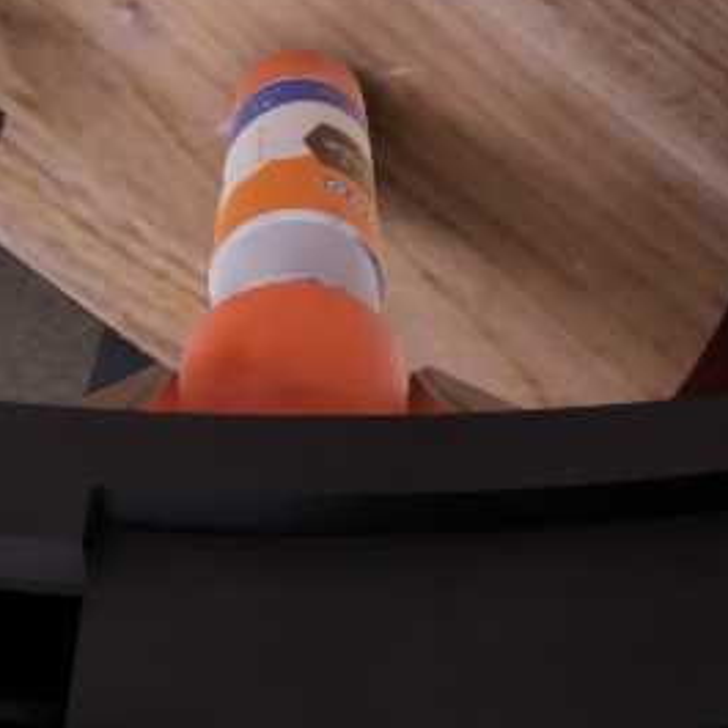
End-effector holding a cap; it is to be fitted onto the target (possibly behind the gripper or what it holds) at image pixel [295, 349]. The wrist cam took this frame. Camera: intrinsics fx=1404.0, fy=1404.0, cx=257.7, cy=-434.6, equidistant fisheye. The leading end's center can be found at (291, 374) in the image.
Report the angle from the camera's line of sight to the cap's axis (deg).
31
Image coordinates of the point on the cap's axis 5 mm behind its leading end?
(291, 394)
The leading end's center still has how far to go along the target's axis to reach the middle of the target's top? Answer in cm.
2.43 cm
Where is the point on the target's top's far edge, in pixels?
(293, 418)
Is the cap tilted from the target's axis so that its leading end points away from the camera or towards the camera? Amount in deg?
1° away
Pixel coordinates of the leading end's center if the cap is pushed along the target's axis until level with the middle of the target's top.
(293, 283)
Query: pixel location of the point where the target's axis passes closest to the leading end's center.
(293, 444)
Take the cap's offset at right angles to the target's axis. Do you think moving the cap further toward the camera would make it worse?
Yes
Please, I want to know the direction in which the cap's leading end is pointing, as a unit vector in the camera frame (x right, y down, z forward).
[0.02, 0.03, 1.00]
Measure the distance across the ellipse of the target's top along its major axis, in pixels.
176
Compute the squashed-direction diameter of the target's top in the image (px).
142
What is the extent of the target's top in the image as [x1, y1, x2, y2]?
[207, 275, 382, 418]
